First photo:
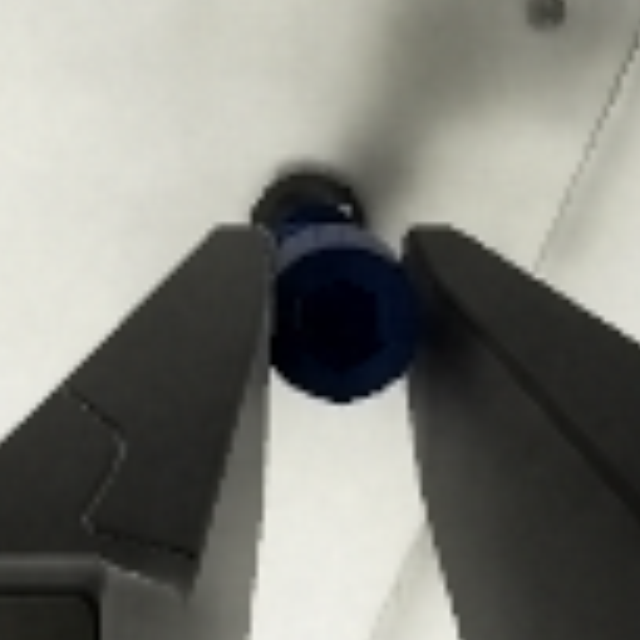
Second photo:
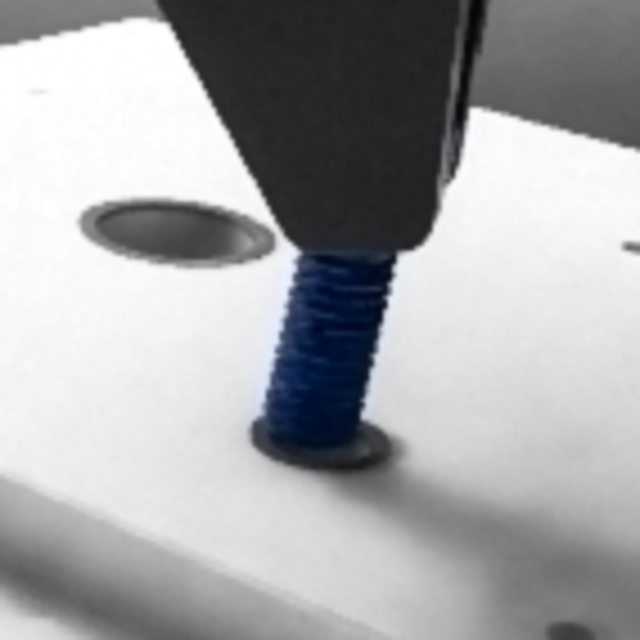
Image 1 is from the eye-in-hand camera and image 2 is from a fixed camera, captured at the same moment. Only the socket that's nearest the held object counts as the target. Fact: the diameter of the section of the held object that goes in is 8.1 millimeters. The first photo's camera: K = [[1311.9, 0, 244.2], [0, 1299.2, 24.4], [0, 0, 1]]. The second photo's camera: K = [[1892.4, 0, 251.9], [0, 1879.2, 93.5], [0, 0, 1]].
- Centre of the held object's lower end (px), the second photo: (307, 430)
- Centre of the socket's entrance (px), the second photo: (319, 438)
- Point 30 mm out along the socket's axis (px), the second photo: (365, 94)
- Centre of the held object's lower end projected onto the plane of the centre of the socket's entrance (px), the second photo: (306, 440)
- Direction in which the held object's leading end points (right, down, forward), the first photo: [-0.01, -0.06, 1.00]
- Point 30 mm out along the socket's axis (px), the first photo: (341, 346)
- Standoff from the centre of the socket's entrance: 0.9 mm
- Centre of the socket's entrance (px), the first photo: (308, 229)
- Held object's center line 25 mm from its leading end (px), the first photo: (337, 313)
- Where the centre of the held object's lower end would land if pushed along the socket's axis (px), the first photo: (316, 238)
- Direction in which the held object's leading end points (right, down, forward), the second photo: [-0.20, 0.95, 0.25]
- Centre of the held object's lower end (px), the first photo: (317, 241)
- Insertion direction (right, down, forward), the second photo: [-0.11, 0.96, 0.26]
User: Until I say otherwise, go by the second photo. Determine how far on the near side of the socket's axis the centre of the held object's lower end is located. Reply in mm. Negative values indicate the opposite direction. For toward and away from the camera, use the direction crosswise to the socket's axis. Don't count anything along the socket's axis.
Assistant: 0.7
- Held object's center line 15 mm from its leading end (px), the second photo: (345, 262)
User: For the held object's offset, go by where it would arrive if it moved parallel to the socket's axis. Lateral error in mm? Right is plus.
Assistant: -1.0 mm
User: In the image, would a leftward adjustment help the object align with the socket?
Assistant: No
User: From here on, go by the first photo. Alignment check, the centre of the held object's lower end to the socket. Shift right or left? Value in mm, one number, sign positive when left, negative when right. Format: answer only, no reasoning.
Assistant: 0.5
